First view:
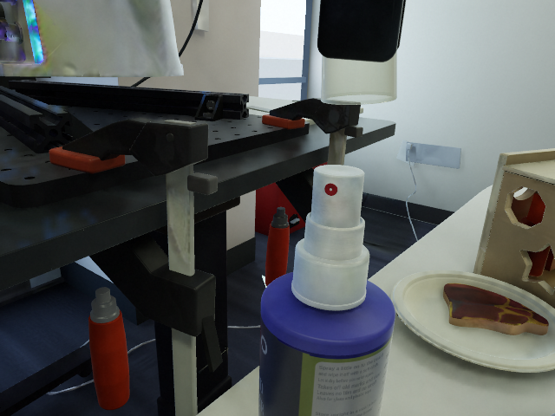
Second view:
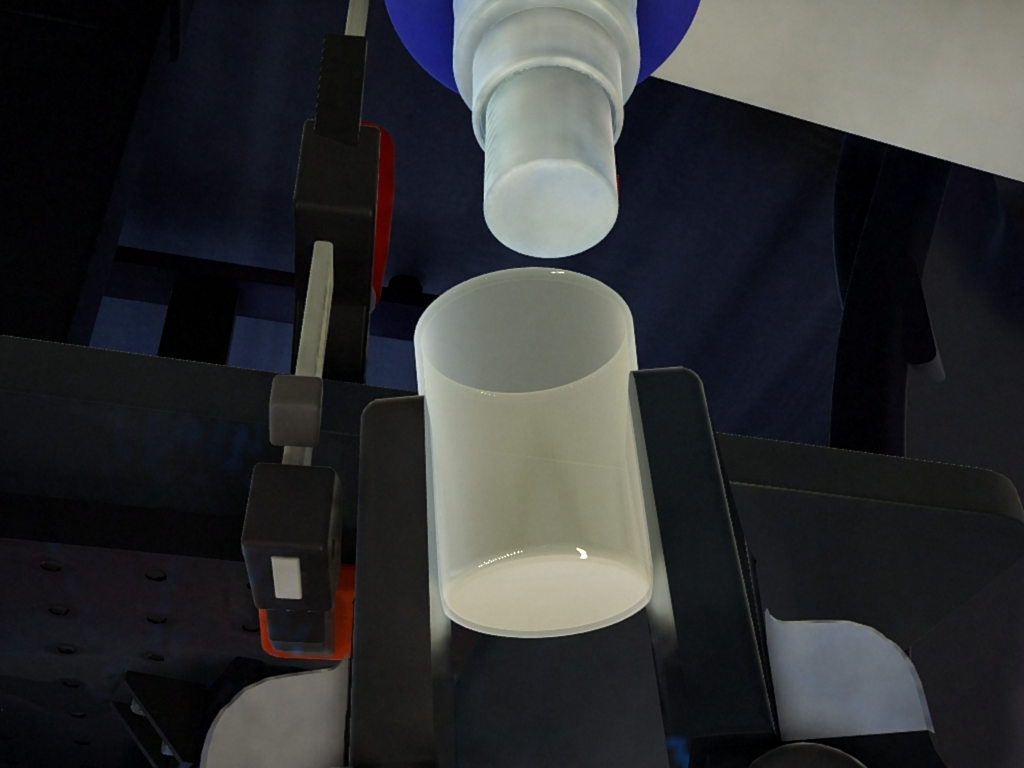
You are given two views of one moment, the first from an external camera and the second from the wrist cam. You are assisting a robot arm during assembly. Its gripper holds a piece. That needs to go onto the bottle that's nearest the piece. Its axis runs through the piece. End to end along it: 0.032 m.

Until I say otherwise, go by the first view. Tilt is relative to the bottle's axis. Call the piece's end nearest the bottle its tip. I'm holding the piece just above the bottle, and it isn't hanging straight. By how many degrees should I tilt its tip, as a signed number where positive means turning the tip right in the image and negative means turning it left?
-5°
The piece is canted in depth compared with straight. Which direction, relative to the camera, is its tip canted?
Away from the camera
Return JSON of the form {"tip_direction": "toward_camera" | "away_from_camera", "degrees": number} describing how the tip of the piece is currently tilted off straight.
{"tip_direction": "away_from_camera", "degrees": 3}
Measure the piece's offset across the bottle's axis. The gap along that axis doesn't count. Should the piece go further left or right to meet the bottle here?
left
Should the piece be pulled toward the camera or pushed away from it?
pulled
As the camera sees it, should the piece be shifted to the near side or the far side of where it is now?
the near side
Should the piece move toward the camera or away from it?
toward
